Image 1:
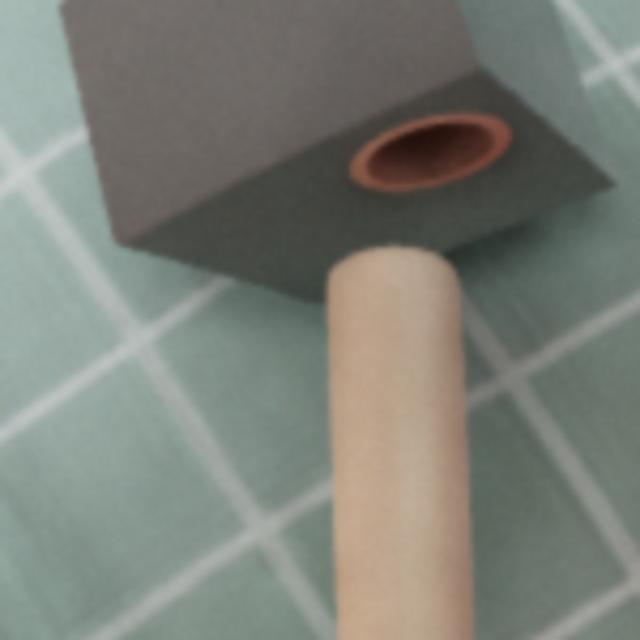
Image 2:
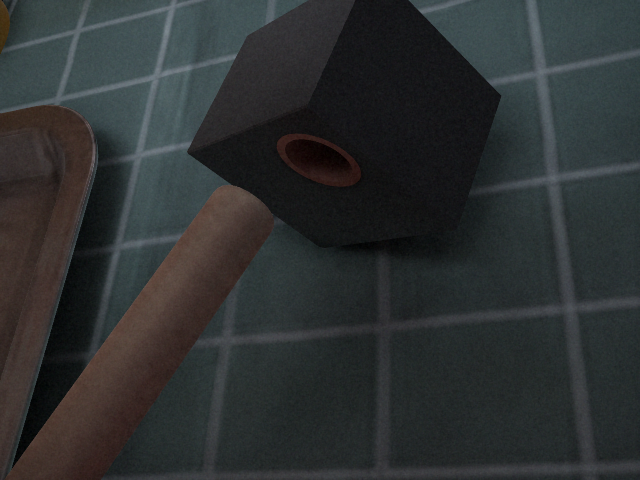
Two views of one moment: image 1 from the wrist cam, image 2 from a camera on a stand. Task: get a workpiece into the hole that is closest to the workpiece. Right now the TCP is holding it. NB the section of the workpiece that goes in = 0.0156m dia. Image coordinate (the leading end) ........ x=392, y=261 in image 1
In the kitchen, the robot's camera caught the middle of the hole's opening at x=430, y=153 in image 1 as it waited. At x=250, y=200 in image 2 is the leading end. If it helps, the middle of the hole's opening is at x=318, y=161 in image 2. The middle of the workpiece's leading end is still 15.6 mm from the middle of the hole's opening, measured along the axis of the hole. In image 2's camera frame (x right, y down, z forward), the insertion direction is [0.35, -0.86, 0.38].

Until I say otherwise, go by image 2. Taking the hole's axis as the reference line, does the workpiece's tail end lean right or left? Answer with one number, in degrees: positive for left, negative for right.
+10
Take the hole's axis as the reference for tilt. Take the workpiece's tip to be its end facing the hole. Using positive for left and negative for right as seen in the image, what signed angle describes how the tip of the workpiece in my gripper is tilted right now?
-10°
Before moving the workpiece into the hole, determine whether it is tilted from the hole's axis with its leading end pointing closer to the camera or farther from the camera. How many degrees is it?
7° closer
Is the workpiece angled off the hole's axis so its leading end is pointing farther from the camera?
No
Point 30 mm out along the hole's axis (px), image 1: x=494, y=366
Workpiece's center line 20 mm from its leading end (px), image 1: x=398, y=419
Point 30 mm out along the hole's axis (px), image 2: x=269, y=273
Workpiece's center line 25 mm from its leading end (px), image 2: x=186, y=291
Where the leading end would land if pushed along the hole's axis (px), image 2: x=277, y=144
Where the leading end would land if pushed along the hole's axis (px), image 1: x=359, y=151
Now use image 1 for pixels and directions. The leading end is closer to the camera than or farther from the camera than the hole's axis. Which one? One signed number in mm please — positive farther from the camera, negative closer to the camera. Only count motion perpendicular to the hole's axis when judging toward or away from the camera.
-6.2
